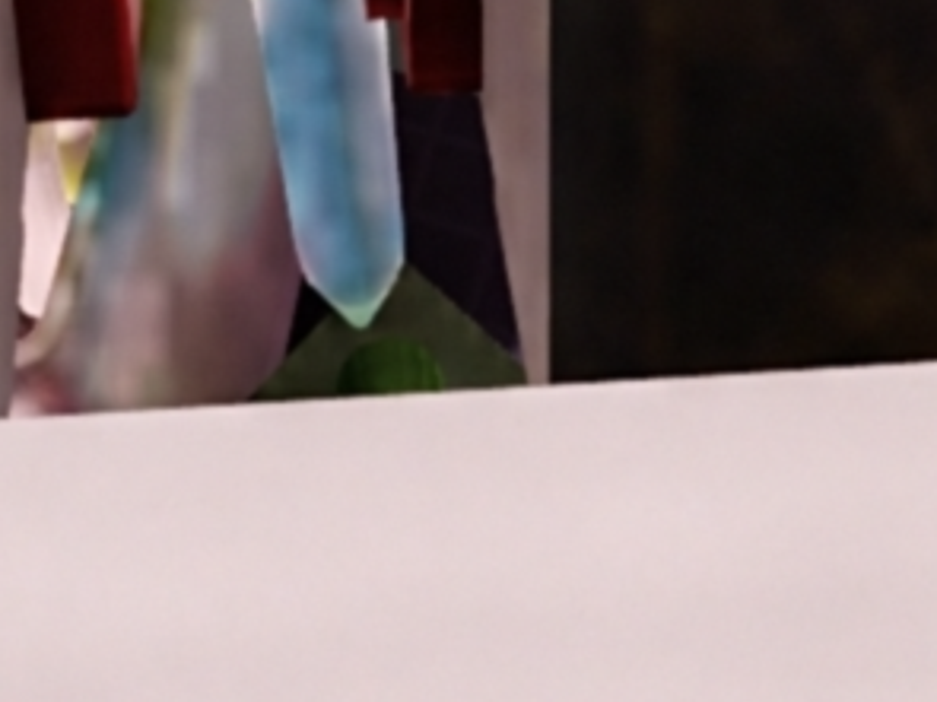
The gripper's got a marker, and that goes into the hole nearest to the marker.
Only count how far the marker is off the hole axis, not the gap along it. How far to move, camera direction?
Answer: 4 mm toward the camera.
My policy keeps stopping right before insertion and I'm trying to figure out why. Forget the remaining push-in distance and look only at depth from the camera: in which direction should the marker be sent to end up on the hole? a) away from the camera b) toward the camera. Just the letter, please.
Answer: b
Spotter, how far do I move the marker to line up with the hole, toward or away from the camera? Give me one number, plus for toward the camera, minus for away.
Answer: +4 mm
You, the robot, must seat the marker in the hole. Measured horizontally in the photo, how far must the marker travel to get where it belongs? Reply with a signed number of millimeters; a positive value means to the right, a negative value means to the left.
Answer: +2 mm
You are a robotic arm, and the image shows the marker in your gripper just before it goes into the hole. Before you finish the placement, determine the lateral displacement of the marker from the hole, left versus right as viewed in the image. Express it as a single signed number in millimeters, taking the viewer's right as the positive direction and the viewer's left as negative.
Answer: -2 mm
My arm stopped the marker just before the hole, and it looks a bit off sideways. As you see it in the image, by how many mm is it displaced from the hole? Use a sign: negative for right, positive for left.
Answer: +2 mm
